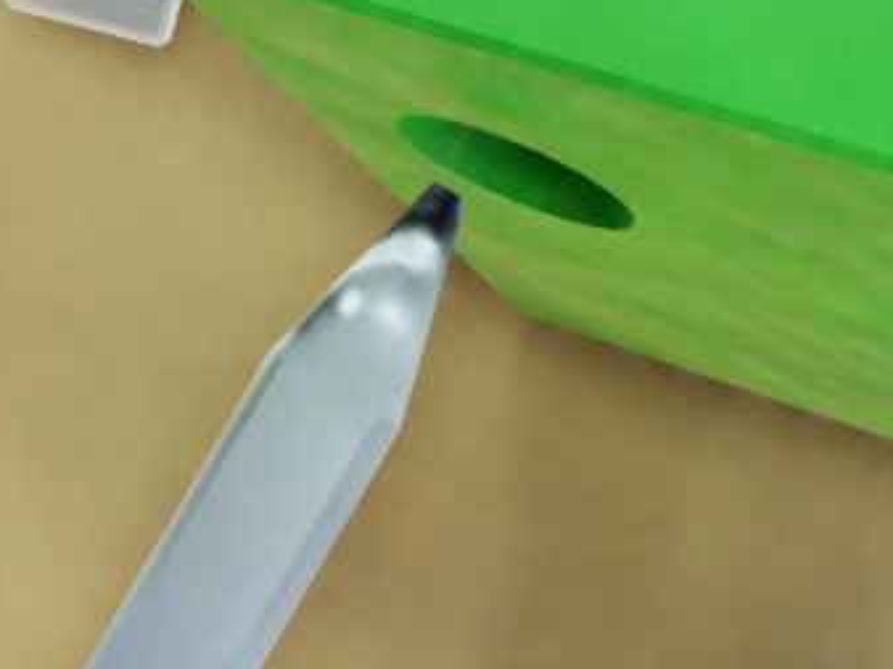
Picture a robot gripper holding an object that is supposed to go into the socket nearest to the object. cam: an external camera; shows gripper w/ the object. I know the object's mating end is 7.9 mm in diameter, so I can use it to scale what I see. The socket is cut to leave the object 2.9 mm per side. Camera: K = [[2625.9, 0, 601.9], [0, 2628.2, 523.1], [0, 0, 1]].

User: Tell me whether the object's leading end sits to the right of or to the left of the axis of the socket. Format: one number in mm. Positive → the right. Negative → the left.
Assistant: -2.8
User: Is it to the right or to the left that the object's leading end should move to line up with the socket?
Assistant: Right
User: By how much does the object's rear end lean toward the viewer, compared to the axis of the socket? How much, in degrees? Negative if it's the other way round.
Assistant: -5
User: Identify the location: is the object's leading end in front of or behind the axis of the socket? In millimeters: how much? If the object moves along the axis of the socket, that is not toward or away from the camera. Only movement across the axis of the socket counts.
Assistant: 2.3 mm in front
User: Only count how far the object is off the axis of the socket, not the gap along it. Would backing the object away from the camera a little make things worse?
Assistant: No
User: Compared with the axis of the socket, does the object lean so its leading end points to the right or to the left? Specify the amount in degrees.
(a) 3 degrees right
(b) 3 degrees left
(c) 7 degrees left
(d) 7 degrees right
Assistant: d
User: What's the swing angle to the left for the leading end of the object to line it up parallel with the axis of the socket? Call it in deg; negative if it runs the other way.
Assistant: 7
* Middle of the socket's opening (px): (515, 173)
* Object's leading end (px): (449, 191)
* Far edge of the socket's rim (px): (503, 197)
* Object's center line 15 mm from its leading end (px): (306, 442)
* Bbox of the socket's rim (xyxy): [394, 114, 635, 229]
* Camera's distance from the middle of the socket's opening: 14.1 cm
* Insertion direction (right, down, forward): [0.38, -0.92, 0.10]
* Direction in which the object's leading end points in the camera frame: [0.49, -0.87, 0.03]
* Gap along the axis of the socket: 2.8 mm
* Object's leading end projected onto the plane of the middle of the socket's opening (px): (469, 143)
